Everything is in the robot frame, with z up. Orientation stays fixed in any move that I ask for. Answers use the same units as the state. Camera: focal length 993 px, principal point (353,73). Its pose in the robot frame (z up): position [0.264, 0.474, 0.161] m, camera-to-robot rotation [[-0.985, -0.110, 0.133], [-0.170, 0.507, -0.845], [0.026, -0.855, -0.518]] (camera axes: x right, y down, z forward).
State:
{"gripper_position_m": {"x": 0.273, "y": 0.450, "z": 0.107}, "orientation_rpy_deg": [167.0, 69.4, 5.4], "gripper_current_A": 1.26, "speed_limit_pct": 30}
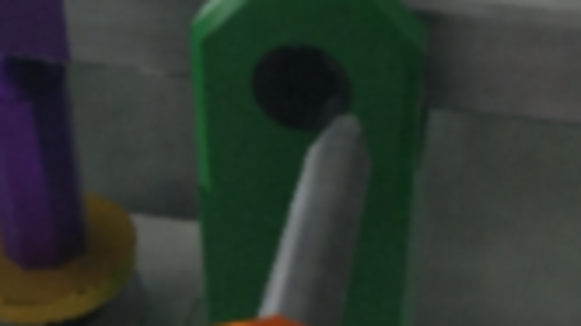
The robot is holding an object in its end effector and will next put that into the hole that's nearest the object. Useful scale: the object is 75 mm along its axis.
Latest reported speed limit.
30%
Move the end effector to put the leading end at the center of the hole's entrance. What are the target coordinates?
{"x": 0.279, "y": 0.444, "z": 0.107}
